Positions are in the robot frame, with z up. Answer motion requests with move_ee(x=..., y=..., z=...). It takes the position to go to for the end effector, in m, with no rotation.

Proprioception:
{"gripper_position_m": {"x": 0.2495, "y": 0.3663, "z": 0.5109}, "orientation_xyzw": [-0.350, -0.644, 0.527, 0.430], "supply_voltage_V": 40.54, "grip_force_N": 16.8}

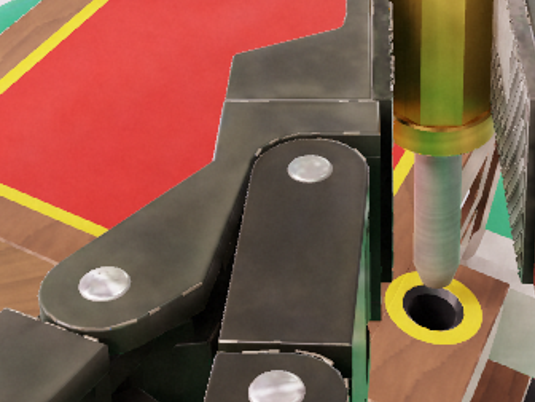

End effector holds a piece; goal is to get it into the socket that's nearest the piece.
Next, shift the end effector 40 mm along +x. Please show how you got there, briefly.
Now at {"x": 0.2495, "y": 0.3663, "z": 0.5109}
Move by {"x": 0.0400, "y": 0.0000, "z": 0.0000}
x: 0.2495 + 0.0400 = 0.2895
y: 0.3663 + 0.0000 = 0.3663
z: 0.5109 + 0.0000 = 0.5109
So: move_ee(x=0.2895, y=0.3663, z=0.5109)
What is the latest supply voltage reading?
40.54 V
